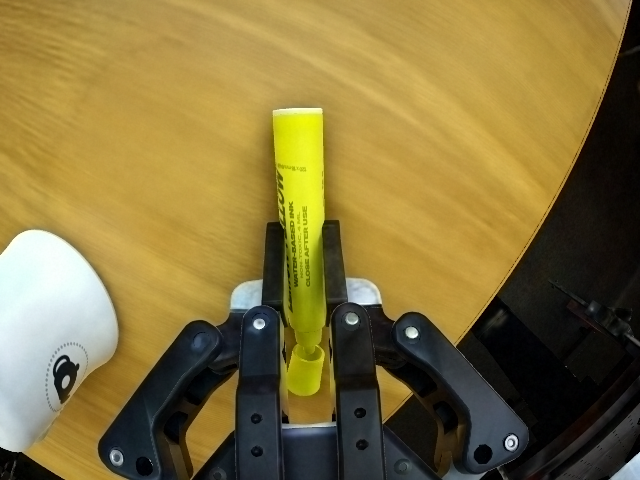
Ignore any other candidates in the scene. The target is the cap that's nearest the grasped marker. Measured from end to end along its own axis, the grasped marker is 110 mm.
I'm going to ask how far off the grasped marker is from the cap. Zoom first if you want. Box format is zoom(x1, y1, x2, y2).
zoom(260, 280, 360, 380)
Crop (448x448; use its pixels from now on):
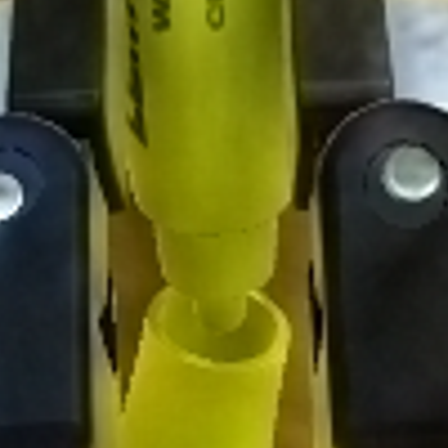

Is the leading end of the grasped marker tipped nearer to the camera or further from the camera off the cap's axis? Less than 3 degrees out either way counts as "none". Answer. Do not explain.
none

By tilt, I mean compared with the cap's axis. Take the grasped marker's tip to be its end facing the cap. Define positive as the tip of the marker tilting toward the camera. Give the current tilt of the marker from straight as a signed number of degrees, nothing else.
-2

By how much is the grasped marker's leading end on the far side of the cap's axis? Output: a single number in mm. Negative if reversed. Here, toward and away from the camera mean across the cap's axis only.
-2

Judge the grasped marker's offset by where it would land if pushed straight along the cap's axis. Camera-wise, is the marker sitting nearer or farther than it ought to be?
nearer

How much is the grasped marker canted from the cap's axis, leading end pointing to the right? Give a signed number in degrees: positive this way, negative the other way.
+11

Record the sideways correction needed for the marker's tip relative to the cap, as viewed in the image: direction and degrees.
Left, 11°

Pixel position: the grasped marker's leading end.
(222, 330)

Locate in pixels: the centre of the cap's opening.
(218, 322)

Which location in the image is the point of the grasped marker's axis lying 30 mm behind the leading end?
(208, 99)

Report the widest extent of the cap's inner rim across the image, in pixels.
120 px

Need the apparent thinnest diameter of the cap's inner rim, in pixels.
74 px

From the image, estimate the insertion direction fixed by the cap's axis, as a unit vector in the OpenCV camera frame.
[-0.17, 0.93, 0.33]

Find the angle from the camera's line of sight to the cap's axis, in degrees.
51 degrees

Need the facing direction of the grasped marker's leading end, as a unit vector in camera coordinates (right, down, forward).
[0.03, 0.94, 0.35]

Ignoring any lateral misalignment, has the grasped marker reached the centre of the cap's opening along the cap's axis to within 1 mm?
Yes

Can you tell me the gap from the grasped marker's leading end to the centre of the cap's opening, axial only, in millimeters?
0 mm

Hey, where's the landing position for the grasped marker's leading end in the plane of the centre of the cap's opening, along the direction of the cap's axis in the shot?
(221, 333)

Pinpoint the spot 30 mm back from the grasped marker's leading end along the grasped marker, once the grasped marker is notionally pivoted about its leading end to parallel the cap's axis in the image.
(269, 101)

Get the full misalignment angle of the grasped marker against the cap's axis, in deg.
12 degrees
